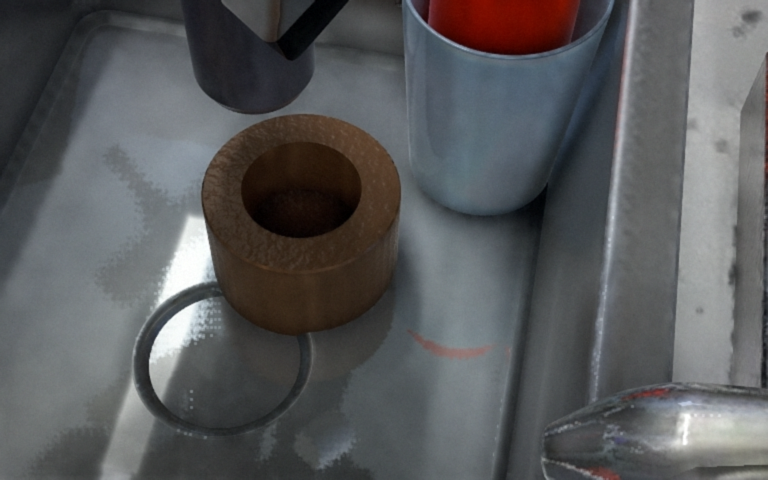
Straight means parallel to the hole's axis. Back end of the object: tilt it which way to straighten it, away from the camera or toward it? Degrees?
Away from the camera, 2°
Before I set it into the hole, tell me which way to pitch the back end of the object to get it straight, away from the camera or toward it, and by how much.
Away from the camera by 2°
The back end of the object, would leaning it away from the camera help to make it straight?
Yes
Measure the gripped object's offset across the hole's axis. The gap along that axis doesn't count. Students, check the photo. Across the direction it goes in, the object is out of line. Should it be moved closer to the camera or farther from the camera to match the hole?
Closer
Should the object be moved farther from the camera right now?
No
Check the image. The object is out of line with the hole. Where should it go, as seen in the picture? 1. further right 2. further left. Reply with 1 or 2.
1
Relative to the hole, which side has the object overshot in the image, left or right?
Left
